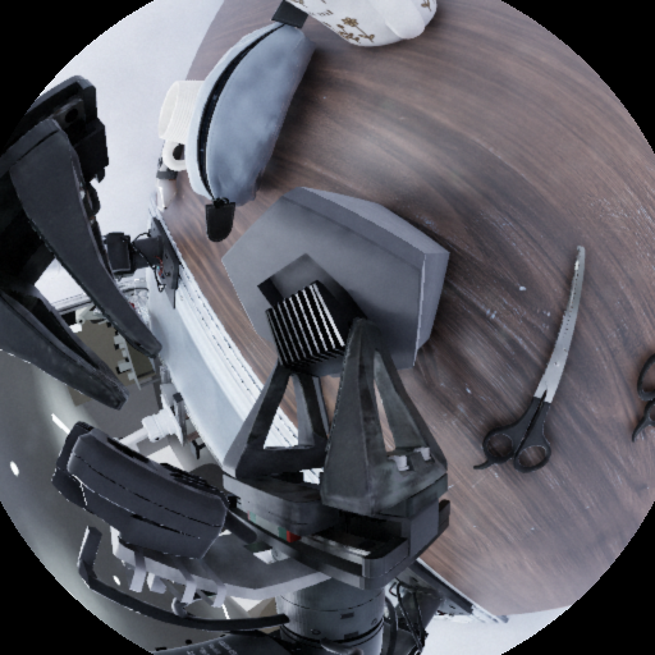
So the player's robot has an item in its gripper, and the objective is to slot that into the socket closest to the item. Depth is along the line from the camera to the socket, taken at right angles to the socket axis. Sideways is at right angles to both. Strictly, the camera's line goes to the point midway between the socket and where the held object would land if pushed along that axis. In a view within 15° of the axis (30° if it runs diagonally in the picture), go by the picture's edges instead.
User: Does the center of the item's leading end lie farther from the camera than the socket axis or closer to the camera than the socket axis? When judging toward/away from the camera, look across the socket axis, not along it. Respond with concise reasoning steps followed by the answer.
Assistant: Leading end at (322, 331), socket at (313, 311)
Gap along the axis ≈ 5.0 mm
Pushed straight in, it lands at (326, 325)
Its miss has a component of 4.6 px farther from the camera
Scale that way ≈ 1.15 px/mm
Offset = 4.6 / 1.15 = 4.0 mm
Answer: Farther
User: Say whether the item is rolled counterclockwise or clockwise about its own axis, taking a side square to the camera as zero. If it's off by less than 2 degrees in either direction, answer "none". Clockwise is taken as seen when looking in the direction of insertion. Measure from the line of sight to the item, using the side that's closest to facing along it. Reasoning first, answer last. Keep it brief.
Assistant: Across its leading end, its midline runs from (291, 294) to (350, 363)
Square to the camera, that would run from (280, 307) to (364, 355)
So it's rolled about 28° clockwise
Answer: Clockwise
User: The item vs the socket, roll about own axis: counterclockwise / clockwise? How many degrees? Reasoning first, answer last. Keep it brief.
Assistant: Across its leading end, its midline runs from (291, 294) to (350, 363)
Matched to the socket, that would run from (291, 294) to (349, 363)
So it's rolled about 1° counterclockwise
Answer: Counterclockwise, 1 degree
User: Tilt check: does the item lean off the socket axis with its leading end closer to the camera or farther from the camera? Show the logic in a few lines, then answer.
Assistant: If it were straight, the item would be seen about 54° from end-on
It's seen about 48° from end-on
Its back end leans 54 - 48 = 6° closer to the camera, so its leading end points farther from the camera
Answer: Farther
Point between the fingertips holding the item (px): (325, 341)
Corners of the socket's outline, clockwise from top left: (252, 288), (313, 248), (383, 339), (314, 354)
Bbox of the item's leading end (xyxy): [269, 278, 382, 369]
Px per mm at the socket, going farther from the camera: 1.2
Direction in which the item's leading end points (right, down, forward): [0.36, -0.64, 0.68]
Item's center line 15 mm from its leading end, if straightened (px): (310, 352)
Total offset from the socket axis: 10.4 mm
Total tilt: 6 degrees
